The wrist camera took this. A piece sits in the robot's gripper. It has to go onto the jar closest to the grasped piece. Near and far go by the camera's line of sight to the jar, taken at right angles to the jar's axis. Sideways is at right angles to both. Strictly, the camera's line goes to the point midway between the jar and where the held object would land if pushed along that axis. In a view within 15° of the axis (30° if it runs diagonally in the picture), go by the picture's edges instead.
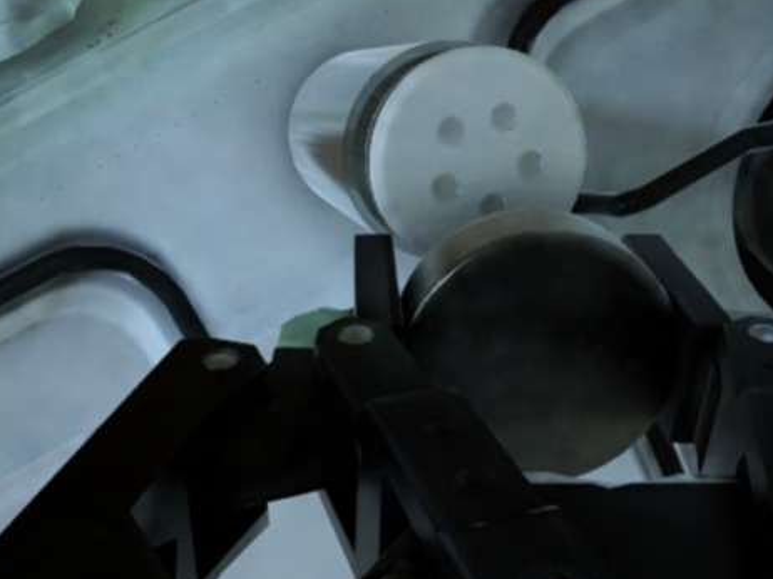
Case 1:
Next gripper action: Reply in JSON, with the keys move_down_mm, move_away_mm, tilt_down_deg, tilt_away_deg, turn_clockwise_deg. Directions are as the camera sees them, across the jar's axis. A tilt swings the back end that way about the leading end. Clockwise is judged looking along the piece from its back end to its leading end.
{"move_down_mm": -23.2, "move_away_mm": -14.3, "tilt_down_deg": -11, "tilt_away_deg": 6, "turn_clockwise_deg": 0}
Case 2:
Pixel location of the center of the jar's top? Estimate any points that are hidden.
(484, 162)
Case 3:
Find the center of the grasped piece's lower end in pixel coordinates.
(521, 331)
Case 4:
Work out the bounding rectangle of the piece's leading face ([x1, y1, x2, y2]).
[392, 206, 650, 444]
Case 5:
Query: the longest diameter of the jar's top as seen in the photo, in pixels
227 px
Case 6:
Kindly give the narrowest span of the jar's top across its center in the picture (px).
206 px
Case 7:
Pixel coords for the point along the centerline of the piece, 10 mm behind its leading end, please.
(534, 356)
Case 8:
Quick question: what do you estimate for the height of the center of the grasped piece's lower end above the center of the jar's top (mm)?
13.9 mm
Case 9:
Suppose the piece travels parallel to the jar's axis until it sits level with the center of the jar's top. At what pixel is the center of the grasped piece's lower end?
(492, 311)
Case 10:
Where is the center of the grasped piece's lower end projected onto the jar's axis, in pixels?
(514, 170)
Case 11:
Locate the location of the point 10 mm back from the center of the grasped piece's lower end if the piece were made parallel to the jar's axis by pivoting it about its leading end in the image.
(545, 348)
